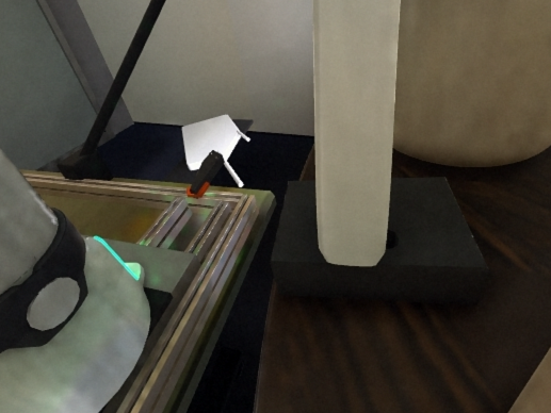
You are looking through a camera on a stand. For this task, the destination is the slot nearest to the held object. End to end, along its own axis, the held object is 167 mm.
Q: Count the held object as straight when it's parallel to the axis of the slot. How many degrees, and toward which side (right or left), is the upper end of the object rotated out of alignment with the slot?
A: 3° to the right
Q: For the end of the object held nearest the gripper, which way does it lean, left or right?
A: right
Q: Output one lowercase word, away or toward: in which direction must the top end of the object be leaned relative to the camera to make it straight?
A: away
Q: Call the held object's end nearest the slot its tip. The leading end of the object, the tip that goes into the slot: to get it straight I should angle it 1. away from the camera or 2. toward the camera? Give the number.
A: 2
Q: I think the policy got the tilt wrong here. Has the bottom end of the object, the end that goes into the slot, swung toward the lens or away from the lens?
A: away
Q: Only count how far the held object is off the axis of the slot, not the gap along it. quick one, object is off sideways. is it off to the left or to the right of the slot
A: to the left
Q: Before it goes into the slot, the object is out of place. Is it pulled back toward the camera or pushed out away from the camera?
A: Pulled back
